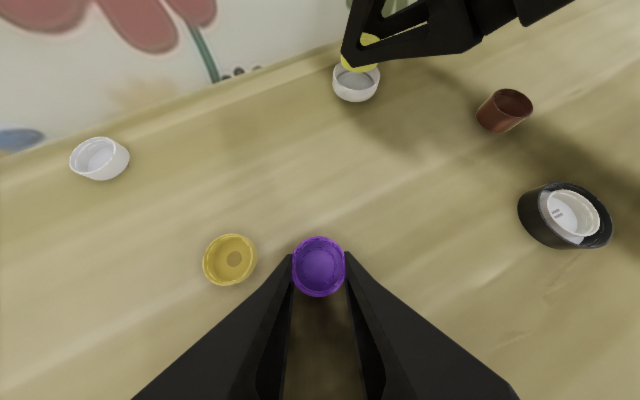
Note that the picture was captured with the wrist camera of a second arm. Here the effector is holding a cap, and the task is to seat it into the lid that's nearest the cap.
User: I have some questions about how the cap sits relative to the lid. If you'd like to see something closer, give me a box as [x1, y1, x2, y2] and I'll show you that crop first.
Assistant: [310, 30, 410, 130]
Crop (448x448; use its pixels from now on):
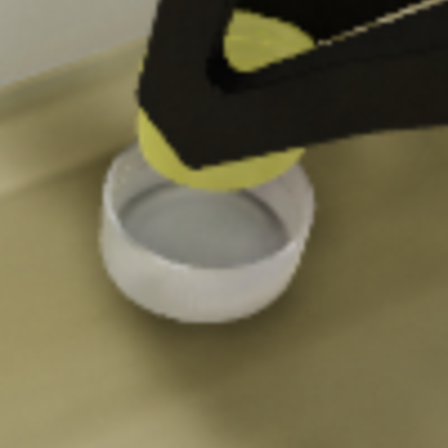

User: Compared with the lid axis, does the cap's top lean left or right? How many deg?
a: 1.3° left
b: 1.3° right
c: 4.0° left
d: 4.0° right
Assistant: c

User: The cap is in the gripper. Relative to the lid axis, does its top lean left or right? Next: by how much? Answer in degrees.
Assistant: Left, 4.0°

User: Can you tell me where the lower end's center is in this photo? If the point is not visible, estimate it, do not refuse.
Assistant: (221, 135)

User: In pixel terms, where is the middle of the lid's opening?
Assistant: (209, 195)

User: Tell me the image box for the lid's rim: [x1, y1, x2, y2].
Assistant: [110, 126, 308, 269]

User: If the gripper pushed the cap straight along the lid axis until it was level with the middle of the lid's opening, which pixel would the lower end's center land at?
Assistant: (210, 195)

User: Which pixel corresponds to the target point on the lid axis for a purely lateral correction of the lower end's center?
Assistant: (220, 134)

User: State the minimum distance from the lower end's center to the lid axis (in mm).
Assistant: 0.3 mm
